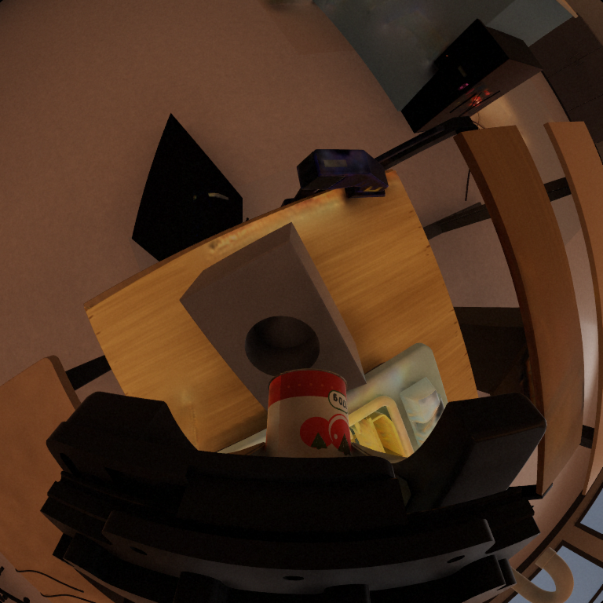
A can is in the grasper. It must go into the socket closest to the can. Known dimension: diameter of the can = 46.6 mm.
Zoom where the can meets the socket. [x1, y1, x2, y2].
[210, 250, 430, 470]
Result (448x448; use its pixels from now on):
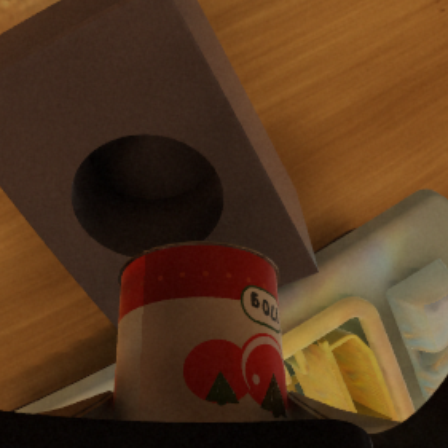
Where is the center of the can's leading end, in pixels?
(198, 282)
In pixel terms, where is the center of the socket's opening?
(147, 201)
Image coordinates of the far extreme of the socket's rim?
(147, 258)
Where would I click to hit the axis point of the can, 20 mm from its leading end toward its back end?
(199, 346)
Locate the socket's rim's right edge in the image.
(223, 202)
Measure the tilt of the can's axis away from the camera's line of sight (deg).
63
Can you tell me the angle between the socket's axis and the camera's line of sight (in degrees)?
36
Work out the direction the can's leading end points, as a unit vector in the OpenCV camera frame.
[0.00, -0.72, 0.70]
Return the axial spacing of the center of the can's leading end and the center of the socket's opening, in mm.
25
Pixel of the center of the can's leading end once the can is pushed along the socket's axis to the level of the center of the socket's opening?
(196, 228)
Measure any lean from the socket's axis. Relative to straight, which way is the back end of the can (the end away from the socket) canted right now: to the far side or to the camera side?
Far side
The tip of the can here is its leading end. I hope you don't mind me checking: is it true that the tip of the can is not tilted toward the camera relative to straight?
No
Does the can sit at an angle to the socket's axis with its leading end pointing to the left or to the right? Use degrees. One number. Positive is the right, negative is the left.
0
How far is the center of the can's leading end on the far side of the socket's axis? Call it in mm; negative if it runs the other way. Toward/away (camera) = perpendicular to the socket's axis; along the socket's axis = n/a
10
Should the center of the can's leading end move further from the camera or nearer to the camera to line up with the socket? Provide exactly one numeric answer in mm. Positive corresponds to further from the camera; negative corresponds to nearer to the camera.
-10
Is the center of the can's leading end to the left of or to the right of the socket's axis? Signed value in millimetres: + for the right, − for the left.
16
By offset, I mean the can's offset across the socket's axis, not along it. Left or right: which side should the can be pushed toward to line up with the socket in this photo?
left
